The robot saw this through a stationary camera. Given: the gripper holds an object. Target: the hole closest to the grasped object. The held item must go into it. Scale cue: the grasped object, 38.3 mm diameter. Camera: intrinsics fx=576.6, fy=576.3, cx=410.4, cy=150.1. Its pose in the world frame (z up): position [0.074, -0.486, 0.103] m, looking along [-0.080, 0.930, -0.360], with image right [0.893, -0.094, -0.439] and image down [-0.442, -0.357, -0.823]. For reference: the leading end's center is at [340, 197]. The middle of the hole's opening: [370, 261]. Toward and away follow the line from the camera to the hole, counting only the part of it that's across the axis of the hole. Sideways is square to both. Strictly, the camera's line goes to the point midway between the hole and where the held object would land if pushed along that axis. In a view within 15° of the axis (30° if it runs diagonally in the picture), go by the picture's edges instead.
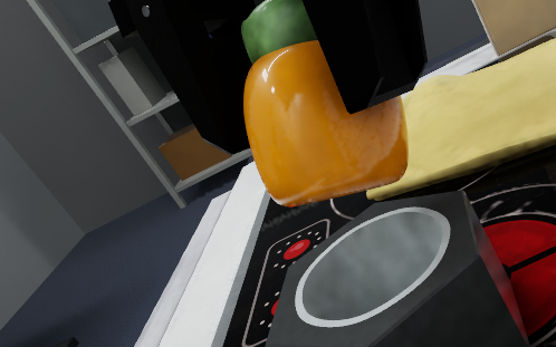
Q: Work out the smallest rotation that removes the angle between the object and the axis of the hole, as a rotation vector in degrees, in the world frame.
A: [26, -15, 0]

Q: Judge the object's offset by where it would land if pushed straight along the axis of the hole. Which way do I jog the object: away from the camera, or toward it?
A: toward

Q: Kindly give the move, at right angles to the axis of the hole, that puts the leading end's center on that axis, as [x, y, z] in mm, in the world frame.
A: [-1.4, -2.6, 0.0]

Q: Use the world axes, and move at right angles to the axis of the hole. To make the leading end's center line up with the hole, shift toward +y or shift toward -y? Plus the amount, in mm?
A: -y, 2.6 mm

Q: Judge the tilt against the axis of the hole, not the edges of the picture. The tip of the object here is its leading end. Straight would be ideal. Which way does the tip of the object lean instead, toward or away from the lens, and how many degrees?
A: Toward the lens, 23°

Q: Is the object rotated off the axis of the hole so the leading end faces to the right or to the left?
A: left

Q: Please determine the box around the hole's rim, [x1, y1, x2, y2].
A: [302, 211, 442, 320]

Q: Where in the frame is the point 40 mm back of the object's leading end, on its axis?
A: [310, 37]

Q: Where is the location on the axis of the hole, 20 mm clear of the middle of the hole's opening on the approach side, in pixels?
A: [331, 197]

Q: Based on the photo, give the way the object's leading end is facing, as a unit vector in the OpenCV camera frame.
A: [0.19, 0.98, -0.07]

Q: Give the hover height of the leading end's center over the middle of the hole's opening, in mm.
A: 17.9 mm

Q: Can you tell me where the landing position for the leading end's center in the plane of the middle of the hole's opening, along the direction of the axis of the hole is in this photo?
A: [375, 253]

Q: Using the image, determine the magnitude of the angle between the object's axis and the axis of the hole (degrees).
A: 30°
